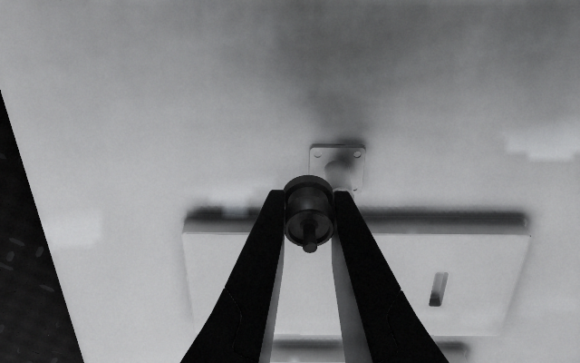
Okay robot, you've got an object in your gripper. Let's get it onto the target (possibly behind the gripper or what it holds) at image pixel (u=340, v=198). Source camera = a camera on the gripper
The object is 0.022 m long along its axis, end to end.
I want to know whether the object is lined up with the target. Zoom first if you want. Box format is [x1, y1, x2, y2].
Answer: [230, 120, 400, 290]
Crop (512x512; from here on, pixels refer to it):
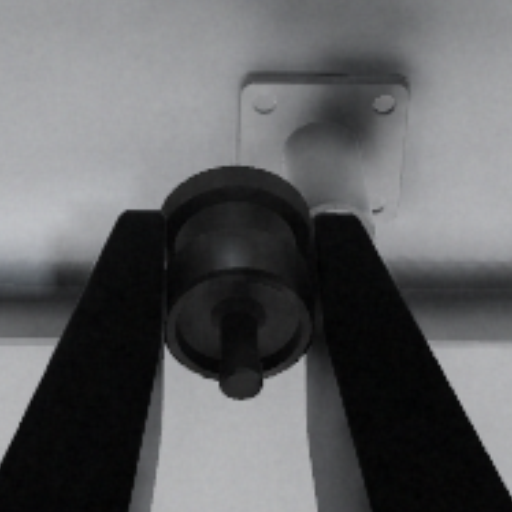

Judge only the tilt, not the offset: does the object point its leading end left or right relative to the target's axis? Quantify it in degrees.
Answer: 0°

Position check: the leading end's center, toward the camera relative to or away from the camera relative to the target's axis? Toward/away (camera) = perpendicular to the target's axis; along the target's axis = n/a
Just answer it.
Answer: Toward

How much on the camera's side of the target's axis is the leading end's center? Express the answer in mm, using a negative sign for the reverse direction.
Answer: 4.1

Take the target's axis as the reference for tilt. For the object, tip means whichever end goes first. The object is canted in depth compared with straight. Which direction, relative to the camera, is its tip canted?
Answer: Toward the camera

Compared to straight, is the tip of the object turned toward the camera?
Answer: Yes

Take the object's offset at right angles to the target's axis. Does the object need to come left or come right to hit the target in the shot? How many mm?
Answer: Right, 9.4 mm

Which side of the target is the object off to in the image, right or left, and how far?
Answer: Left, 9.4 mm

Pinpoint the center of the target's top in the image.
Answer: (333, 235)

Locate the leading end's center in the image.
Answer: (234, 224)

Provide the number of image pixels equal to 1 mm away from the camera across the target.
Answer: 8.4

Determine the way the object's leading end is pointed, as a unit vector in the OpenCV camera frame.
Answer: [0.00, -0.60, 0.80]

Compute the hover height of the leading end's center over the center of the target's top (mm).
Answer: 2.6 mm

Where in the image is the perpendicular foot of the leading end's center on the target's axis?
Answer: (335, 250)

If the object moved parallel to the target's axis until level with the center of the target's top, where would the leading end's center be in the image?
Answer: (233, 210)

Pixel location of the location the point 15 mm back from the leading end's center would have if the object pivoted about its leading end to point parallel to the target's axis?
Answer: (239, 320)
